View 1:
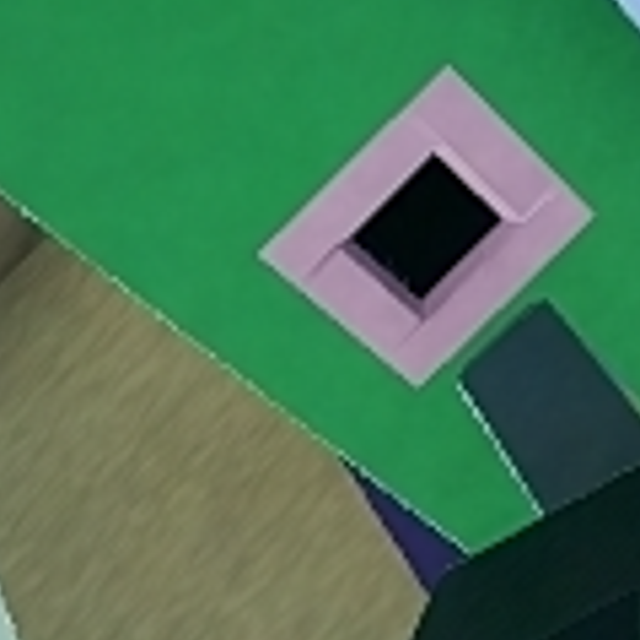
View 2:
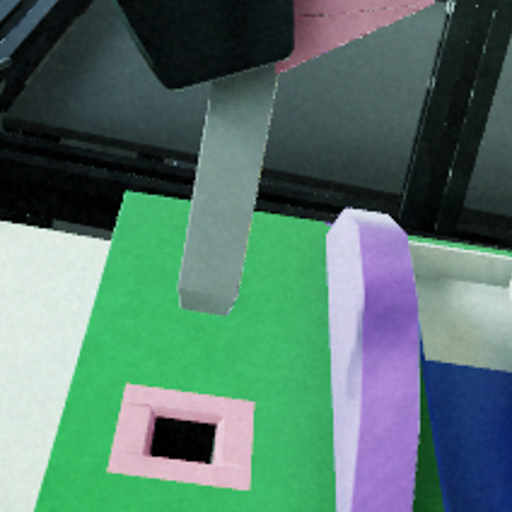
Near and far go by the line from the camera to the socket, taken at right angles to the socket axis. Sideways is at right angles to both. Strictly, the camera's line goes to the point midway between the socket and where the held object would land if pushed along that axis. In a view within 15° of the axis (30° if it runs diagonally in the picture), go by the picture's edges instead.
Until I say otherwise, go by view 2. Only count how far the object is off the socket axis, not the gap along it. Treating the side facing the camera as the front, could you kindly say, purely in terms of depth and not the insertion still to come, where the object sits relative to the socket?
Behind it
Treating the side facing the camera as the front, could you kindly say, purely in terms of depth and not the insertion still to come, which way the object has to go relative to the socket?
Toward the front
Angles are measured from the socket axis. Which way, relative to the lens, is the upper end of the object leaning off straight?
Away from the lens
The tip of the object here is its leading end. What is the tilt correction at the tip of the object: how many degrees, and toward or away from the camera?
14° away from the camera
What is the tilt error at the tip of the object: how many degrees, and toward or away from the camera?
14° toward the camera
